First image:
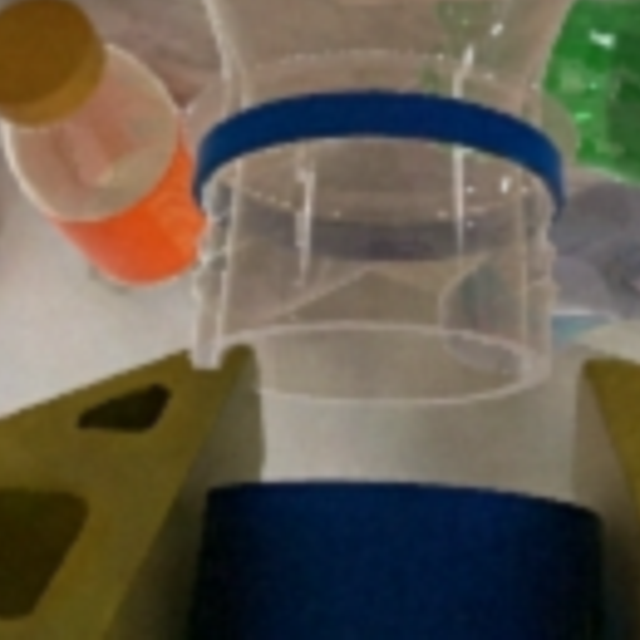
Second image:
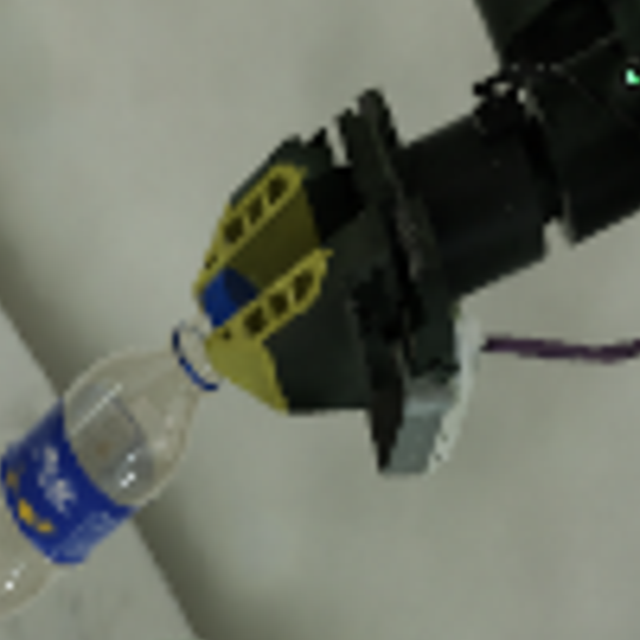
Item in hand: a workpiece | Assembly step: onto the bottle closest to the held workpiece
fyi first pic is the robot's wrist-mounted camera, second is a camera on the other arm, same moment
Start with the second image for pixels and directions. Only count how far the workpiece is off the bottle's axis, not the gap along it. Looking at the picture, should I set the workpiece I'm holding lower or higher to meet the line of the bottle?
lower
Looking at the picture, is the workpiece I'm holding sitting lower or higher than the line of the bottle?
higher
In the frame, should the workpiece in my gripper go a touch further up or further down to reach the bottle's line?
down
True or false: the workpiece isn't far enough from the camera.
True
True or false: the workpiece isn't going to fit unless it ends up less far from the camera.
False
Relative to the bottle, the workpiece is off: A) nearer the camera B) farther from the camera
A
